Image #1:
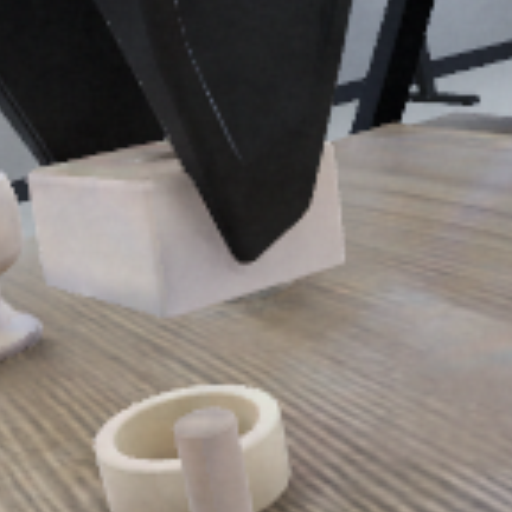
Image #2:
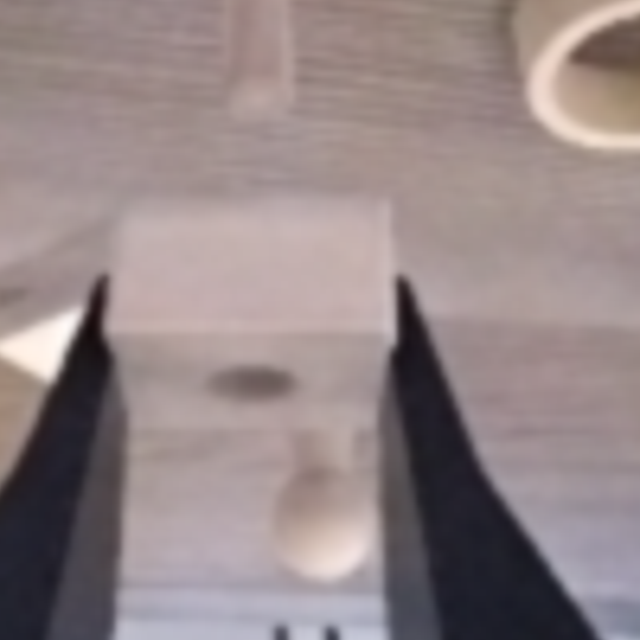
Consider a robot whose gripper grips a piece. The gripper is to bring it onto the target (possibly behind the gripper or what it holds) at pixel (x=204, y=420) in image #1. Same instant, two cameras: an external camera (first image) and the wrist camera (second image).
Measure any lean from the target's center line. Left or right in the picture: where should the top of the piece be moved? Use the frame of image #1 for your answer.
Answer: Left

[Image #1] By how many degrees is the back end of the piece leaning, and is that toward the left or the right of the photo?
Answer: 5.3°, toward the right.

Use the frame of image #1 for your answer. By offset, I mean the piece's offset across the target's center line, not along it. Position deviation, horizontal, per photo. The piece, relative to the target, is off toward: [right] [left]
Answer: Right

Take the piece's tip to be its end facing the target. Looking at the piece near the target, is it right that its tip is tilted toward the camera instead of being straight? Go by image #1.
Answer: Yes

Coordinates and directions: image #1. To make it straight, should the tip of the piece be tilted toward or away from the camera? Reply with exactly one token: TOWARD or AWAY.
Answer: AWAY

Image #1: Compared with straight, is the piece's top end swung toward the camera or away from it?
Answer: The top end is swung away from the camera.
